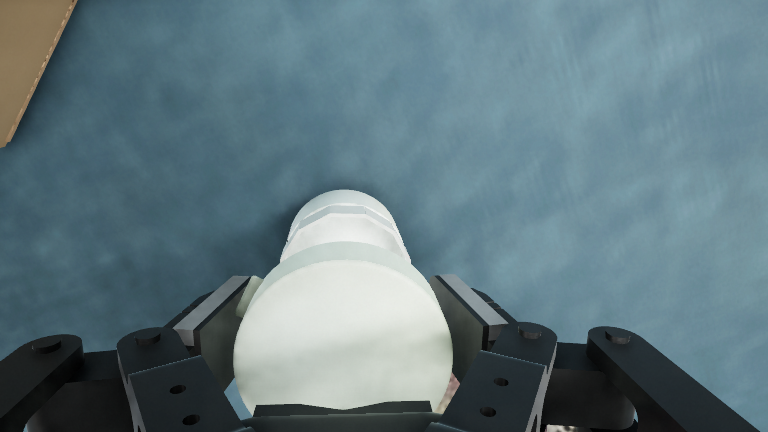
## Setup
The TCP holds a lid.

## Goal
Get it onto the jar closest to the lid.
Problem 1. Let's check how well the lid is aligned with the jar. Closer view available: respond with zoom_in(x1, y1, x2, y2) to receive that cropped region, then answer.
zoom_in(230, 62, 600, 432)
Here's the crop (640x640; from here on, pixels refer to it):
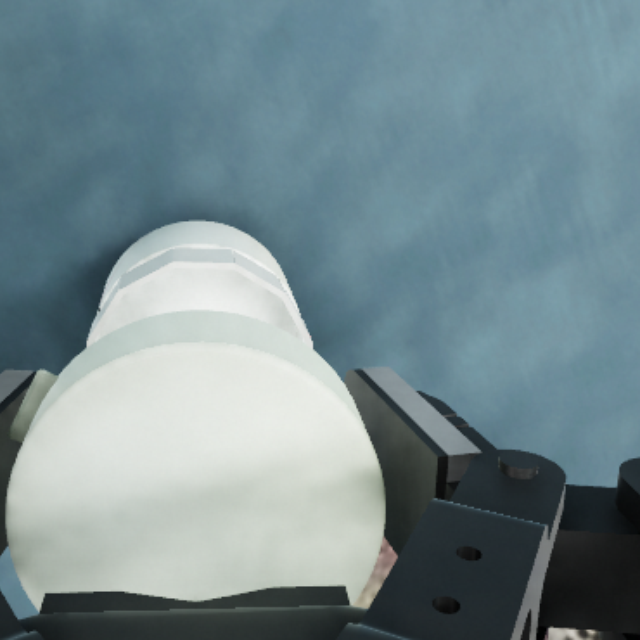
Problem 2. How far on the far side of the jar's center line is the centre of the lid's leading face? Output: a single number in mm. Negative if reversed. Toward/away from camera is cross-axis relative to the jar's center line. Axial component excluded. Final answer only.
-7
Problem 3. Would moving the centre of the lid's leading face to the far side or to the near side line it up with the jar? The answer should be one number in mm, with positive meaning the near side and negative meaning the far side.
-7
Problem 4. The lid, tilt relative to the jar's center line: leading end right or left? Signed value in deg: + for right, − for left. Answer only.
1
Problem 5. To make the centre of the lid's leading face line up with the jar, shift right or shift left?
Right
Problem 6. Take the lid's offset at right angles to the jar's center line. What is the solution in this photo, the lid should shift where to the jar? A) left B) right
B
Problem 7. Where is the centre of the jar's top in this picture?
(200, 371)
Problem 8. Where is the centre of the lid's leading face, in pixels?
(199, 469)
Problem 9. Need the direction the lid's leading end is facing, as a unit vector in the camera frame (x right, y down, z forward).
[-0.07, -0.25, 0.96]
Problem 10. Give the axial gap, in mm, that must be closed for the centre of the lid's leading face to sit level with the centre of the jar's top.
58 mm
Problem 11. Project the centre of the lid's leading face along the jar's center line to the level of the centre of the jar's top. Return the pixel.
(193, 343)
